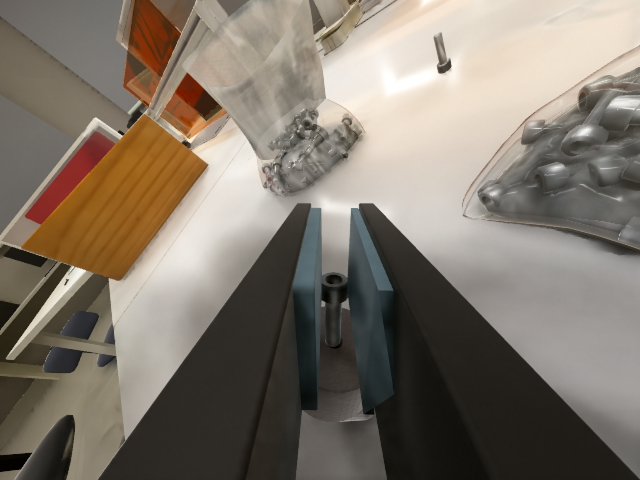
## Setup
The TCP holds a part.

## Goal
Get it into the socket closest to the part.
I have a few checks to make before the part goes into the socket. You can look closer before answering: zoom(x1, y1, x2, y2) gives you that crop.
zoom(290, 270, 400, 380)
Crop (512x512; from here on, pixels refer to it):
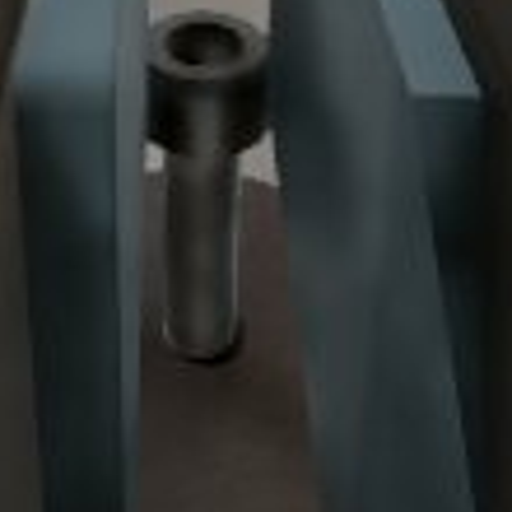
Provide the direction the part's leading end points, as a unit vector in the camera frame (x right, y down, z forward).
[0.01, 0.92, 0.39]
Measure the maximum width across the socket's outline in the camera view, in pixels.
81
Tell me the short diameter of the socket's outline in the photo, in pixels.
68
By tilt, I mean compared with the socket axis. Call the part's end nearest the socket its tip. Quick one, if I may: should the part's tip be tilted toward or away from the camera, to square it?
Away
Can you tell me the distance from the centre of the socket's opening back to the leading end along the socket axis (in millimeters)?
2.6
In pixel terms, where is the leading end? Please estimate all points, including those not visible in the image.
[198, 332]
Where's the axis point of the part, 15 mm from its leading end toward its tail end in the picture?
[201, 175]
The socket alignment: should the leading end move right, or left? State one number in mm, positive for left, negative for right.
-0.5
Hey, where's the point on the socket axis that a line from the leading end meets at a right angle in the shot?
[208, 308]
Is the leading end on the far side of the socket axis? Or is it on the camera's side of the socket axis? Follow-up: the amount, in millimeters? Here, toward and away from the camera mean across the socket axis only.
2.2 mm to the camera's side
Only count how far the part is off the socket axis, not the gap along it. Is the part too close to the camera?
Yes.
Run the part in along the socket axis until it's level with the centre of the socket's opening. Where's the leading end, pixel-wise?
[195, 353]
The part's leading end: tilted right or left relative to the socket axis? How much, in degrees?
5.4 degrees right
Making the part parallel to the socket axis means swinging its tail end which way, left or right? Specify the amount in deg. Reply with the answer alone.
5.4 degrees right
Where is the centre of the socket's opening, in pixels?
[205, 329]
